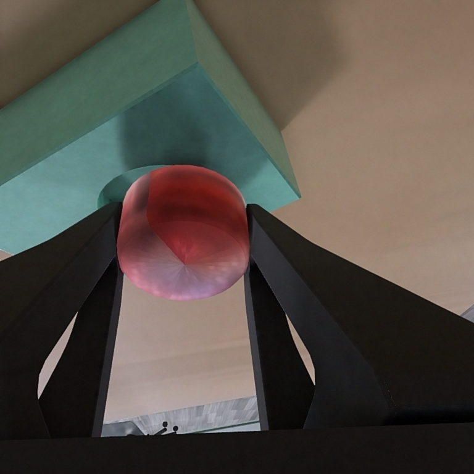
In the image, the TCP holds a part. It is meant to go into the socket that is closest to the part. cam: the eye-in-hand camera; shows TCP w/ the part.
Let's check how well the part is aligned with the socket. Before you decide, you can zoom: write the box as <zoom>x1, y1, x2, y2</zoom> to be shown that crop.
<zoom>50, 50, 330, 330</zoom>
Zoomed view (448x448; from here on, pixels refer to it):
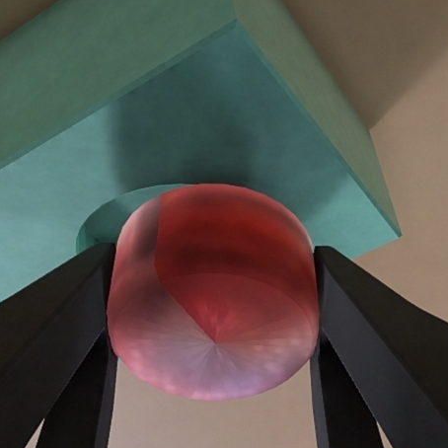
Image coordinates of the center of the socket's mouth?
x=176, y=248
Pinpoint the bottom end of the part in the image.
x=217, y=262
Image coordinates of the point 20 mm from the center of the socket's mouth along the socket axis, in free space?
x=186, y=348
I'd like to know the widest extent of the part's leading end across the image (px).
197
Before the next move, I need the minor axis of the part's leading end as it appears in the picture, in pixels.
142
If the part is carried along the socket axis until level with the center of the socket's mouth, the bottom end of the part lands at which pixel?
x=211, y=223
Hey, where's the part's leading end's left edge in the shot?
x=116, y=266
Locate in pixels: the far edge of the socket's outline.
x=184, y=300
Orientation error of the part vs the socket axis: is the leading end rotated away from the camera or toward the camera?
away
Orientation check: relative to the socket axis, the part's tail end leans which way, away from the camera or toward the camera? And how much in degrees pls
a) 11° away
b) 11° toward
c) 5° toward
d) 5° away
b
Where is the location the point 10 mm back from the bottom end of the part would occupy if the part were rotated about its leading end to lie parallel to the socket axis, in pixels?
x=224, y=314
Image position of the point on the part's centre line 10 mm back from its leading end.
x=216, y=307
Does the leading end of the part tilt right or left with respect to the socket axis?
right
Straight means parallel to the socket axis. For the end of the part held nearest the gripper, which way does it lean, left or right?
left
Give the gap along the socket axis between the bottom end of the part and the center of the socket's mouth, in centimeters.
0.82
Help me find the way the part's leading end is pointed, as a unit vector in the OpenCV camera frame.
[-0.07, -0.73, 0.68]
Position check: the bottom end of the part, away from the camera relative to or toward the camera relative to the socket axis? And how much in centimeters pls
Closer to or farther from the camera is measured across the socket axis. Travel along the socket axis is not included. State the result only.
0.61 cm toward
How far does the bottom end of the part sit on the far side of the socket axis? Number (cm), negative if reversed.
-0.61
